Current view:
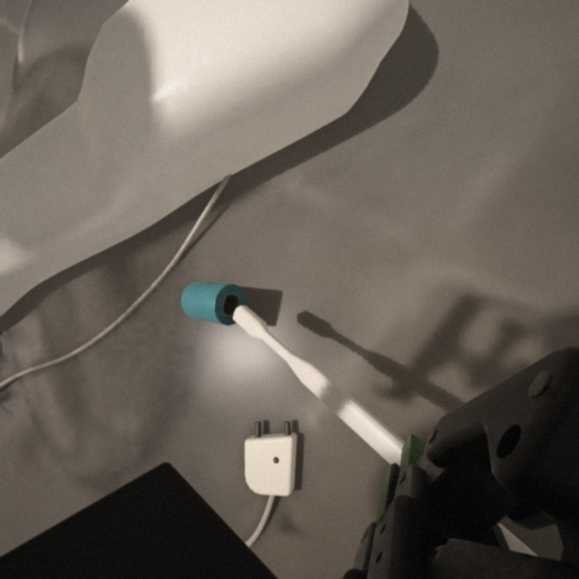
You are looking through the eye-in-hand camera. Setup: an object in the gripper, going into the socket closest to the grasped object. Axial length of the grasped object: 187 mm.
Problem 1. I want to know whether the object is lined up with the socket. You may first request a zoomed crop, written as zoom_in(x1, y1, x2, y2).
zoom_in(200, 260, 320, 380)
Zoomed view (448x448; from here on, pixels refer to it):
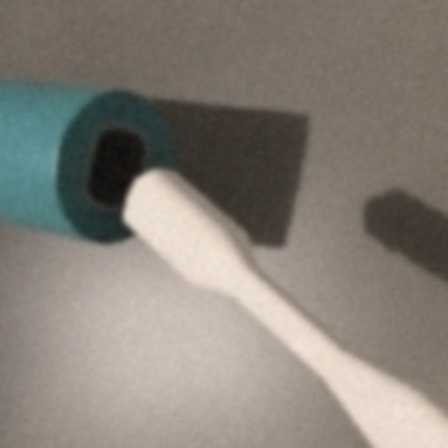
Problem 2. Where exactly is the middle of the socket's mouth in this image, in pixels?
[117, 167]
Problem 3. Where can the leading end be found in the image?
[139, 187]
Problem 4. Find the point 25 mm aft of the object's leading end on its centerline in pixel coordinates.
[221, 260]
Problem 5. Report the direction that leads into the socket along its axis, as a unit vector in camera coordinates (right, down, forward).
[-0.79, -0.07, 0.61]
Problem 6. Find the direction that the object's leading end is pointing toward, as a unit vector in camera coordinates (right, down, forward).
[-0.66, -0.46, 0.59]
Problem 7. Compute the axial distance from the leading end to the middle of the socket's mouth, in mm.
15 mm
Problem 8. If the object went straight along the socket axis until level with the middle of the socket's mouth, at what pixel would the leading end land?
[85, 178]
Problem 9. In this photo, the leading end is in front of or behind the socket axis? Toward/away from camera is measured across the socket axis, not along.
in front
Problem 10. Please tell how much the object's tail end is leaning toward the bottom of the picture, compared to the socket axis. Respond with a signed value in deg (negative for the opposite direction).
24
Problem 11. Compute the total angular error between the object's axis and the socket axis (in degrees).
24°
